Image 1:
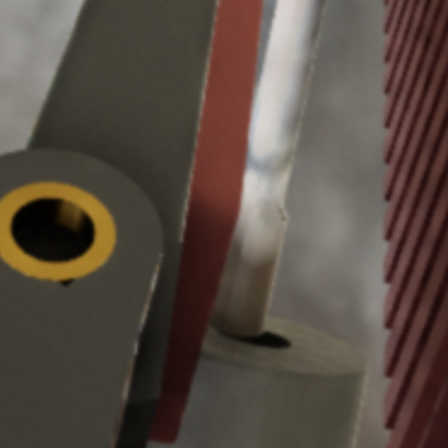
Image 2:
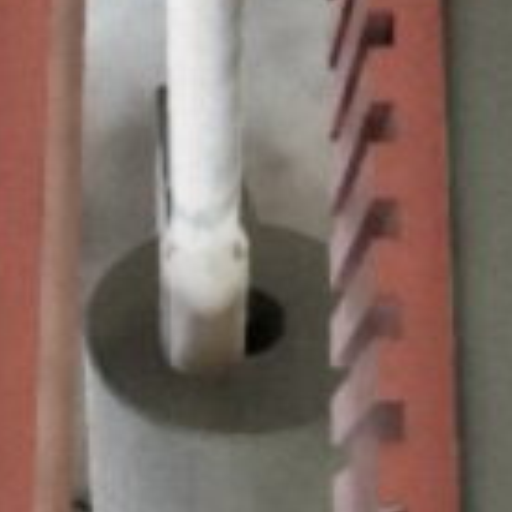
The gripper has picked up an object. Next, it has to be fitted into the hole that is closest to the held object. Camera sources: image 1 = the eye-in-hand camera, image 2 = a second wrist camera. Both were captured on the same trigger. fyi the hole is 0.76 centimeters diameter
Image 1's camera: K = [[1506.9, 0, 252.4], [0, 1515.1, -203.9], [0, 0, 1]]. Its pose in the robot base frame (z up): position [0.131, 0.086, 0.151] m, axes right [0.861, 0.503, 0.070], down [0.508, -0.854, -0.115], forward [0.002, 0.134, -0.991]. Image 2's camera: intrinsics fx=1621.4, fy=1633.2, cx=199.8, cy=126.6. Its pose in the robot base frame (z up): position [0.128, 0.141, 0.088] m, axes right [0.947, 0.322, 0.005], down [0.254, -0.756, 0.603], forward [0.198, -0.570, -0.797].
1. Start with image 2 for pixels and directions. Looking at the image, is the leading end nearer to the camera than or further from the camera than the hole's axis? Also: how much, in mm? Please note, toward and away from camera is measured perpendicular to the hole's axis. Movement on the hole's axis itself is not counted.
4.3 mm nearer
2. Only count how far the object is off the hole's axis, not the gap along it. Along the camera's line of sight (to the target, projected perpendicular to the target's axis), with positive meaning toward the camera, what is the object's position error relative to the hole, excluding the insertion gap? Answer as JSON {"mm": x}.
{"mm": 4.3}
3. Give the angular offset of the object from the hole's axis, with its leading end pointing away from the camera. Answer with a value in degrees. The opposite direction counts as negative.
7
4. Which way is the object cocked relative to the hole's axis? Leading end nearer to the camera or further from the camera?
Further
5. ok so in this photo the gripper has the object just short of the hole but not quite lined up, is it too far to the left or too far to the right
too far to the left
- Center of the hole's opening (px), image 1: (253, 336)
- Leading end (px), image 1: (233, 324)
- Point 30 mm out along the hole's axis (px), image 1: (313, 32)
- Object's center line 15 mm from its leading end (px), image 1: (266, 169)
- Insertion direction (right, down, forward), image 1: [-0.20, 0.97, -0.13]
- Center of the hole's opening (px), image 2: (237, 320)
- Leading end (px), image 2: (203, 344)
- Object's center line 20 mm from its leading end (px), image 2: (205, 150)
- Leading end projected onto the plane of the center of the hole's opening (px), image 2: (203, 360)
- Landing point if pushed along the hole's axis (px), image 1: (229, 341)
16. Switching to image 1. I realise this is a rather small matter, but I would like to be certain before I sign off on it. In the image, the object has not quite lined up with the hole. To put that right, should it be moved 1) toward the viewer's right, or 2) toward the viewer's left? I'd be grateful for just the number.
1
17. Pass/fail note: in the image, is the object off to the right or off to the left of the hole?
Off to the left
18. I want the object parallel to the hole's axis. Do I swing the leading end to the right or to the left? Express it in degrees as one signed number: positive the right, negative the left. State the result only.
1
